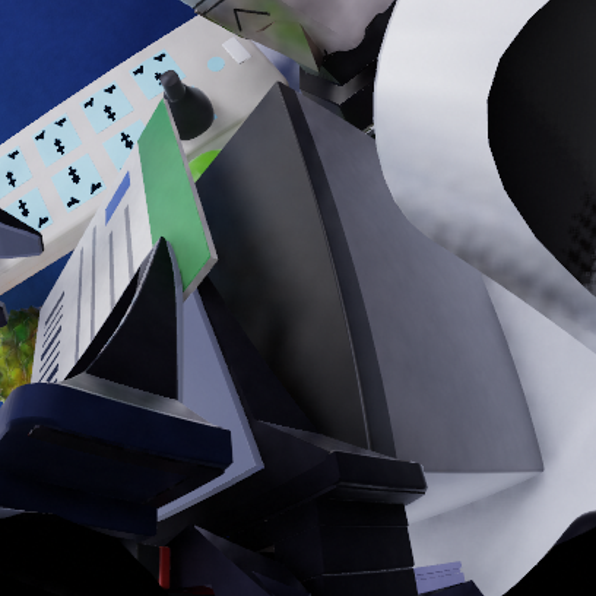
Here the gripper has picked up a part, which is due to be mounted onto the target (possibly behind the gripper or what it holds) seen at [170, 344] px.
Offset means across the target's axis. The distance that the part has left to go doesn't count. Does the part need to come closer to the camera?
Yes.

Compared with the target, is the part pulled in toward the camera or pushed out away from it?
Pushed out

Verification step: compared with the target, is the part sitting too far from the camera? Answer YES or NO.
YES

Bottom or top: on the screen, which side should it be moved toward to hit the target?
bottom
